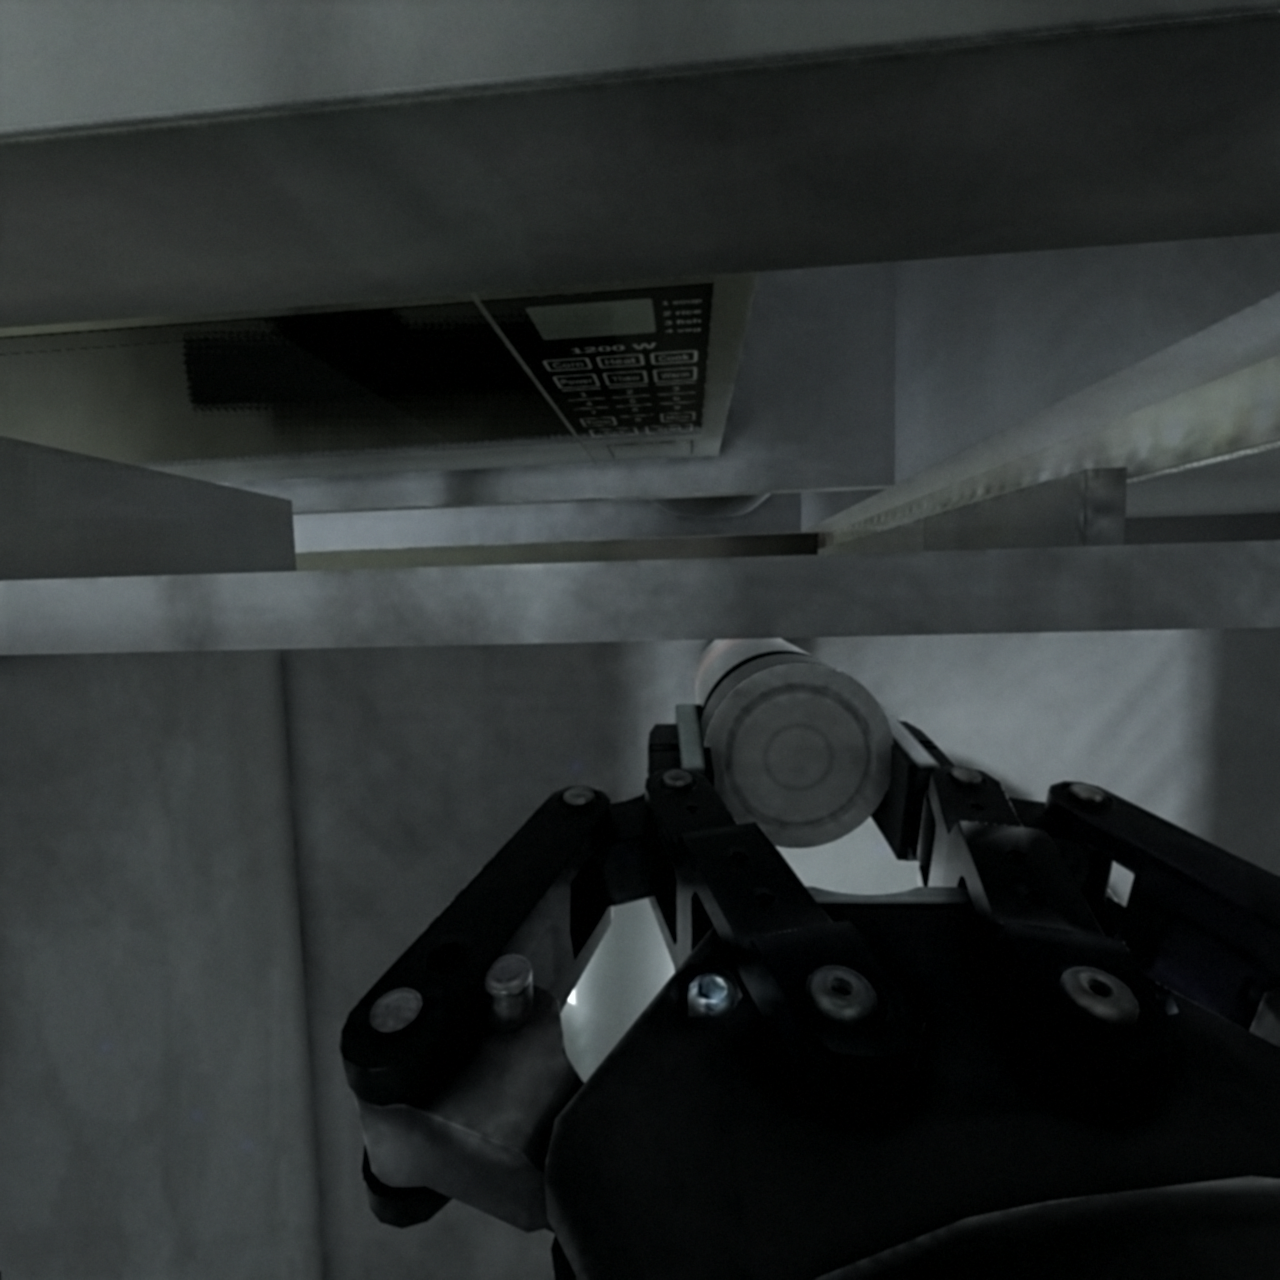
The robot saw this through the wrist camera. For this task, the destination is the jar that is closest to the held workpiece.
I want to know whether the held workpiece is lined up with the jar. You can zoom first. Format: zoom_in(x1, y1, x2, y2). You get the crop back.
zoom_in(600, 520, 950, 870)
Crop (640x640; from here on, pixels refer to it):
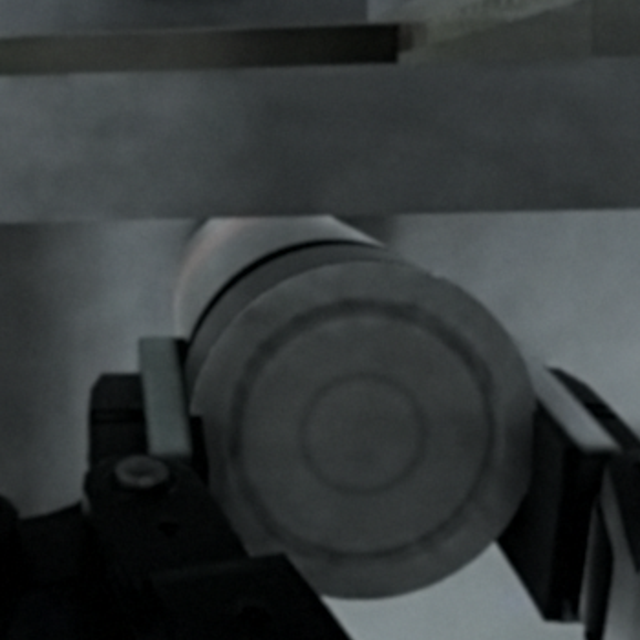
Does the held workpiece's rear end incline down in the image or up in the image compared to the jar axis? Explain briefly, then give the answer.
Leading end at (340, 403)
10 mm back along its center line: (357, 427)
If it were straight, that would be at (353, 423)
The difference has a component of 4.0 px down in the image
At about 8.3 px/mm, that's 4.0 / 8.3 = 0.5 mm
Its rear end leans asin(0.5 / 10) = 3° that way, so its leading end points up in the image
Answer: down
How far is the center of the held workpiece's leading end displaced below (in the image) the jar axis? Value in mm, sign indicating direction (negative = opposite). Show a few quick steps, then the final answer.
Leading end at (340, 403), jar at (332, 389)
Gap along the axis ≈ 8.5 mm
Pushed straight on, it lands at (330, 388)
Its miss has a component of 1.0 px up in the image
Scale that way ≈ 7.35 px/mm
Offset = 1.0 / 7.35 = 0.1 mm
Answer: -0.1
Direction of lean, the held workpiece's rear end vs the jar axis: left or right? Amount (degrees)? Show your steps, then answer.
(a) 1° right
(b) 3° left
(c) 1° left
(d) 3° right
Leading end at (340, 403)
10 mm back along its center line: (357, 427)
If it were straight, that would be at (353, 423)
The difference has a component of 4.6 px right
At about 8.58 px/mm, that's 4.6 / 8.58 = 0.5 mm
Its rear end leans asin(0.5 / 10) = 3° that way, so its leading end points left
Answer: d
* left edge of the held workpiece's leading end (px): (179, 402)
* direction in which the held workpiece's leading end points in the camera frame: [0.02, -0.13, 0.99]
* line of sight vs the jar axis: 15°
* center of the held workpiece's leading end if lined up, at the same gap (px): (341, 404)
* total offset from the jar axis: 0.2 mm
